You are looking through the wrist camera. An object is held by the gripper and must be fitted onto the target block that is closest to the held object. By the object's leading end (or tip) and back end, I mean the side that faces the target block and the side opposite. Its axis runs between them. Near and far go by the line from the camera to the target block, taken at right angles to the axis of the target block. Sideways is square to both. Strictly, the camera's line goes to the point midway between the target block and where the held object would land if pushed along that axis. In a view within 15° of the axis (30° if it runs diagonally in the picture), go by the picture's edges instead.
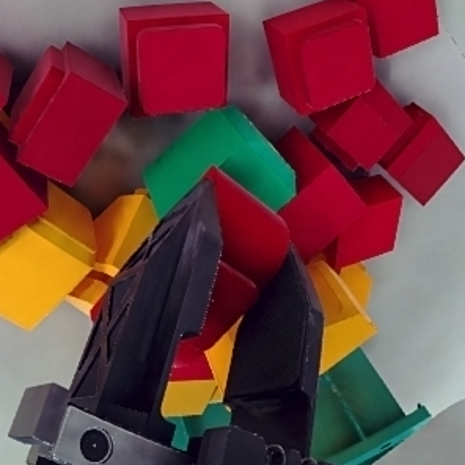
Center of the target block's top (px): (231, 205)
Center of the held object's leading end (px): (185, 266)
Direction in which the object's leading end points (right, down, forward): [-0.22, -0.31, 0.93]
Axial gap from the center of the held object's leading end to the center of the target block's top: 11.3 mm
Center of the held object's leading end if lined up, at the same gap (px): (242, 225)
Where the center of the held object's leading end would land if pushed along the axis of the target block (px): (177, 244)
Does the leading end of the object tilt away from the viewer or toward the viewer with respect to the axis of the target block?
Away
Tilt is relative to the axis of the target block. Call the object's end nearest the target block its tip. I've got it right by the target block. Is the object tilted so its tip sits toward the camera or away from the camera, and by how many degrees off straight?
Tip away from the camera, 13°
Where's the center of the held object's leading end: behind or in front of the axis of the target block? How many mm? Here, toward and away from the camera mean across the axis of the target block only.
5.4 mm behind
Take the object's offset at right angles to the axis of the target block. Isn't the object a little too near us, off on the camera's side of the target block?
No
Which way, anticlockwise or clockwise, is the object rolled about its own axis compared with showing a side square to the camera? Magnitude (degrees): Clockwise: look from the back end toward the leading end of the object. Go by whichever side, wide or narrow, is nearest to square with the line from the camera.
31 degrees anticlockwise
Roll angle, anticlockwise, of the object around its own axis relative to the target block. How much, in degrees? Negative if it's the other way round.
6
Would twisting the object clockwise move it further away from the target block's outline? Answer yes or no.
No
